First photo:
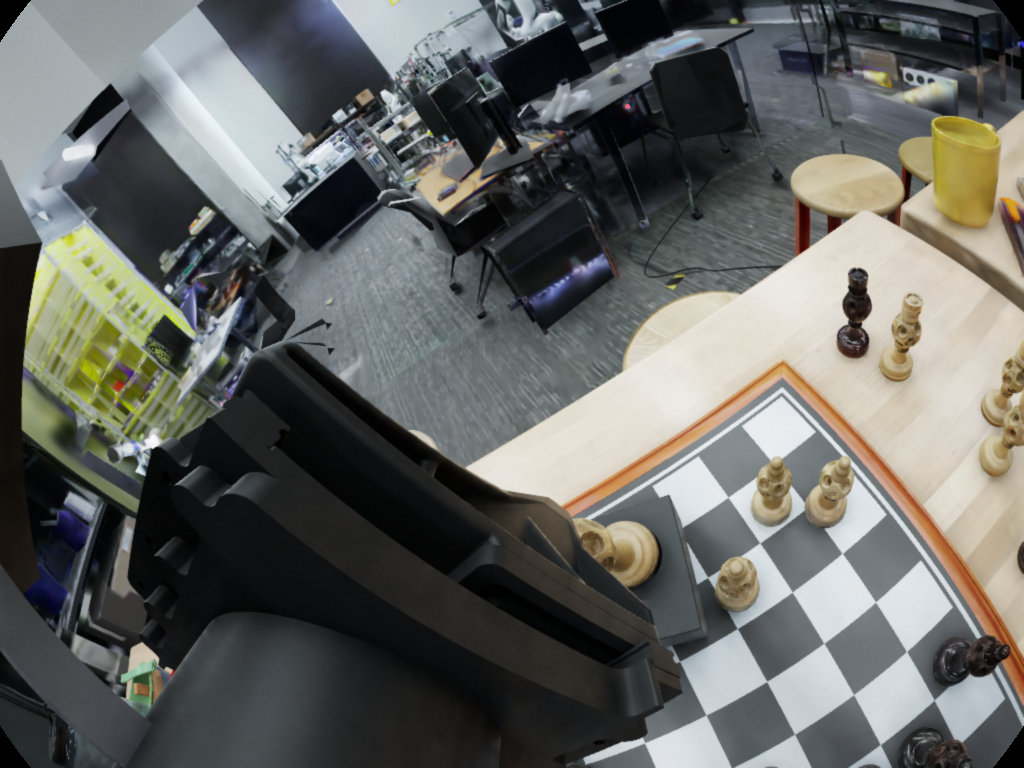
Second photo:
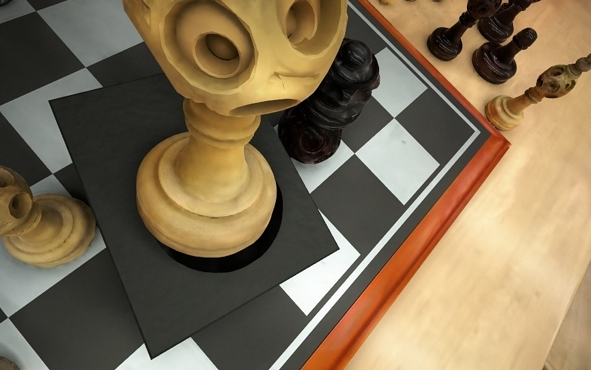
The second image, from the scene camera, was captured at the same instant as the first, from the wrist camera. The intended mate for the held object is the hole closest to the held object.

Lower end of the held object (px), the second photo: [210, 197]

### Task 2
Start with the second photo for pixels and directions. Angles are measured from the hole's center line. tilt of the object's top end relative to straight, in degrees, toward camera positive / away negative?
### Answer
-15.7°
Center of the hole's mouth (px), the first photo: [626, 557]
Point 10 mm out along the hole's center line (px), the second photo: [220, 194]

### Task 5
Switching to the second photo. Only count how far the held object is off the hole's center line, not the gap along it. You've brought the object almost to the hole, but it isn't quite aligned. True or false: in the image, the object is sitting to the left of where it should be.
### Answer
True

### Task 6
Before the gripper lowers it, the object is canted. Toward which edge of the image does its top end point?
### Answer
Right

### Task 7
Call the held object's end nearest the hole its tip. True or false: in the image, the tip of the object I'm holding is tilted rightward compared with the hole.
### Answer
False
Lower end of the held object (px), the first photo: [627, 554]
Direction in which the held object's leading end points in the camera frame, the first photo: [0.63, 0.35, 0.70]
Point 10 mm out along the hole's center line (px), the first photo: [621, 552]
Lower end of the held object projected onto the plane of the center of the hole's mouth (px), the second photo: [210, 204]
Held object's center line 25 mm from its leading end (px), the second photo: [222, 137]
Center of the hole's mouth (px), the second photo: [219, 204]
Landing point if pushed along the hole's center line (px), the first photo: [631, 558]
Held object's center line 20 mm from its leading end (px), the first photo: [611, 554]

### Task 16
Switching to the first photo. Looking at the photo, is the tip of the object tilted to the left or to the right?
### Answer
To the right.

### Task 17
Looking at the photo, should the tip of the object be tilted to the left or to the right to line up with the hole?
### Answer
To the left.

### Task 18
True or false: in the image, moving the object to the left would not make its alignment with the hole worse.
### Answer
True

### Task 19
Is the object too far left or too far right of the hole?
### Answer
right
